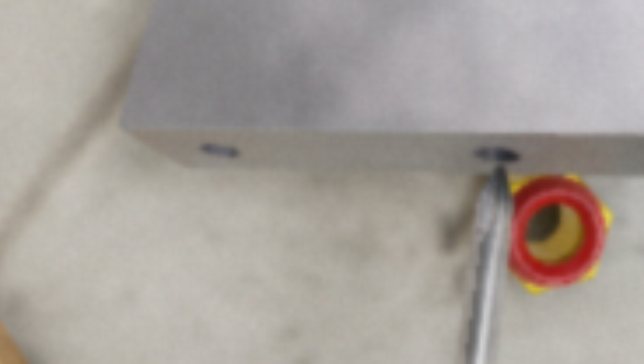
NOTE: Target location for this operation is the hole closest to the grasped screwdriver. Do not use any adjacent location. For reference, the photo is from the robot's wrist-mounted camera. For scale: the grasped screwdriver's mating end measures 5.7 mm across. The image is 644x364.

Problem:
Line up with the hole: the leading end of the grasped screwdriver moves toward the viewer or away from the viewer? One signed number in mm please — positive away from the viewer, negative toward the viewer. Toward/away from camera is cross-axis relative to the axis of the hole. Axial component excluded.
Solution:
-4
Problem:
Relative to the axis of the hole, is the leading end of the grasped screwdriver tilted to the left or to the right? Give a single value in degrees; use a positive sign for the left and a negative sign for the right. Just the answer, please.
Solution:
-1
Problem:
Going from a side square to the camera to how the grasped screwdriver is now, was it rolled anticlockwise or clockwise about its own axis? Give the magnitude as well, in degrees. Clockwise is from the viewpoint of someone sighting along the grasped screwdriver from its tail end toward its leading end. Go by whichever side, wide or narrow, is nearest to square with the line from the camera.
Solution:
Unclear from this view: probably between 13° anticlockwise and 55° anticlockwise. I'd look again from closer, or from another side.
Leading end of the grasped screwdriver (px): (500,165)
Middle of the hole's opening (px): (496,155)
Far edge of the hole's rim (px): (496,162)
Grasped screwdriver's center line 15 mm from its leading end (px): (487,267)
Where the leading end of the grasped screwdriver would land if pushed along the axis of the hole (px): (501,163)
